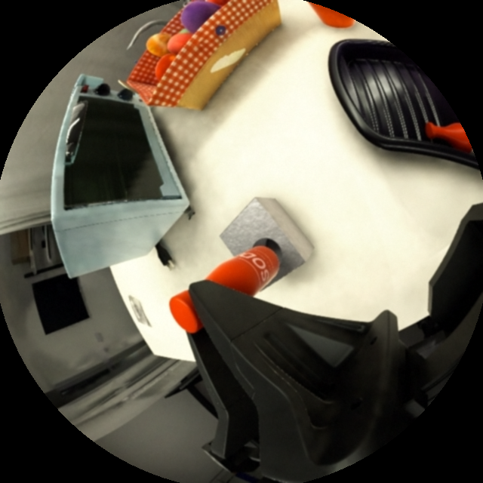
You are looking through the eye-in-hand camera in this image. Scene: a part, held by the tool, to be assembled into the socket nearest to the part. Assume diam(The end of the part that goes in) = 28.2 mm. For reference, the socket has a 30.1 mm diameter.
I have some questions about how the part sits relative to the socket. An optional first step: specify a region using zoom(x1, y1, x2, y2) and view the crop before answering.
zoom(150, 180, 330, 360)
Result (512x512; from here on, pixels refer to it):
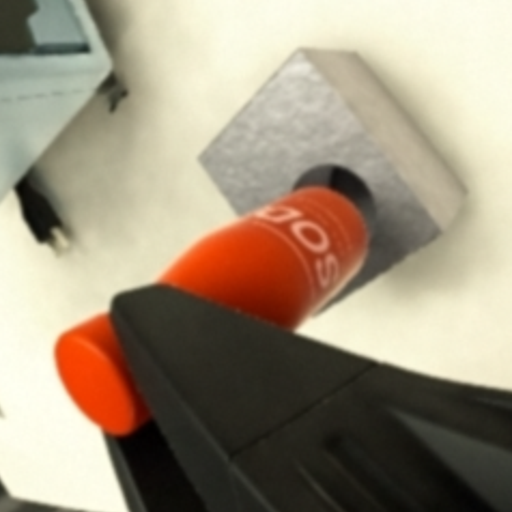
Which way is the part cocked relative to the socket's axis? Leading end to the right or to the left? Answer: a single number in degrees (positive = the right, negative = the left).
0
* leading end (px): [322, 235]
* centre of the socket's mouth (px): [331, 211]
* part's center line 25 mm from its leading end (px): [277, 268]
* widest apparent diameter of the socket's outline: 95 px
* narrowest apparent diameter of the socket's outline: 83 px
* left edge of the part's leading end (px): [279, 226]
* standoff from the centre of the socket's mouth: 2.03 cm
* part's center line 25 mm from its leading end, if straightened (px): [277, 267]
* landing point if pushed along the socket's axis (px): [350, 215]
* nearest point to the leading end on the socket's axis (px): [302, 230]
